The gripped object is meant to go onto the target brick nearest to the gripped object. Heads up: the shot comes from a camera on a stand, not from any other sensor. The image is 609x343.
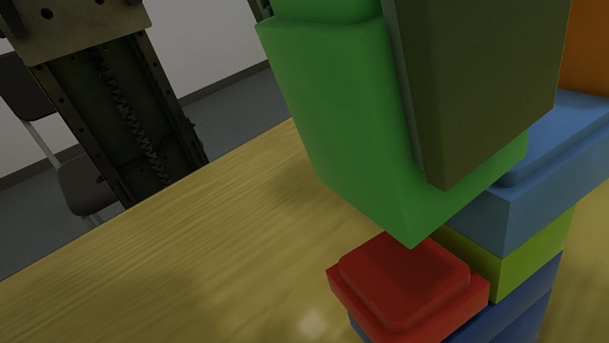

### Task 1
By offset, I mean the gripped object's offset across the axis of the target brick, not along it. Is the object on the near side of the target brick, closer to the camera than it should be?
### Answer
No
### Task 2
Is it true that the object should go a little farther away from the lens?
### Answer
No
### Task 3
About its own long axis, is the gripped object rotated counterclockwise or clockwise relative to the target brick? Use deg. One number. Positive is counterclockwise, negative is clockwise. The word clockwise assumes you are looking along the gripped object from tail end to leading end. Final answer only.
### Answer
1.3
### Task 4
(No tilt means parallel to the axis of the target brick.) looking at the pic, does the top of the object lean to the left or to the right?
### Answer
left
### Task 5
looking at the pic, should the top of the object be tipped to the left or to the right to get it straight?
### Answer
right
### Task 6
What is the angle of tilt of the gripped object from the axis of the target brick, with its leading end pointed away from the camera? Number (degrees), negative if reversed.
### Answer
4.8
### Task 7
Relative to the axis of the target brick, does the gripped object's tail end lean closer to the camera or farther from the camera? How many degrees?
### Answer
4.8° closer
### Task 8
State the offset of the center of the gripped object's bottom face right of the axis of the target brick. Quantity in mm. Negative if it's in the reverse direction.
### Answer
4.4
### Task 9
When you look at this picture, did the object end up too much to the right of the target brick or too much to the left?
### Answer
right
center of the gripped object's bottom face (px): (410, 169)
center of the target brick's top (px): (399, 264)
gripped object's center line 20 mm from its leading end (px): (395, 90)
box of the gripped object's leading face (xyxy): [317, 116, 527, 251]
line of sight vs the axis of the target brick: 39.9°
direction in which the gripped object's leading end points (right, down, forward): [0.33, 0.74, 0.59]
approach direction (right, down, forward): [0.22, 0.80, 0.56]
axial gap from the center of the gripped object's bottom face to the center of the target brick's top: 30.3 mm
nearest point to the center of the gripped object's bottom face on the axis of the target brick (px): (391, 175)
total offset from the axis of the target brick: 4.8 mm
